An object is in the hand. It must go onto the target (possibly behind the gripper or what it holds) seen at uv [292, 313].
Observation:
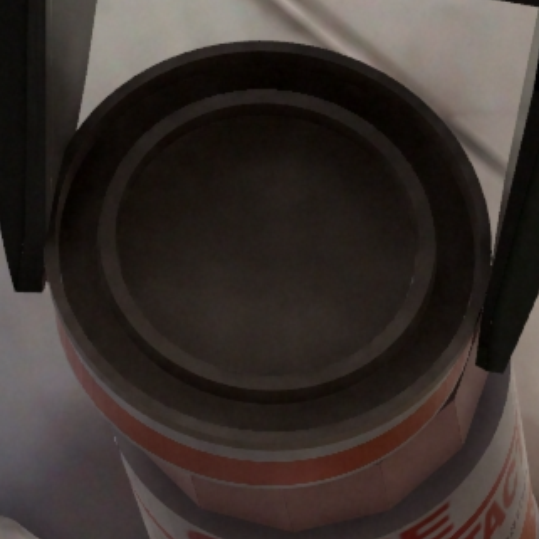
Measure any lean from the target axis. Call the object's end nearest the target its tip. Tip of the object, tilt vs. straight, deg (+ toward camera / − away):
-3°
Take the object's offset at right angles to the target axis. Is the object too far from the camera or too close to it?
Too far from the camera, by 1.6 mm.
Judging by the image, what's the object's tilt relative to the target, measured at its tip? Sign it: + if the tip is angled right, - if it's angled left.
-8°
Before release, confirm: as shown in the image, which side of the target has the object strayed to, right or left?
Left
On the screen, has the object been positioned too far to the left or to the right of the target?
It has been positioned too far to the left.
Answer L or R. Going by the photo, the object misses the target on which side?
L
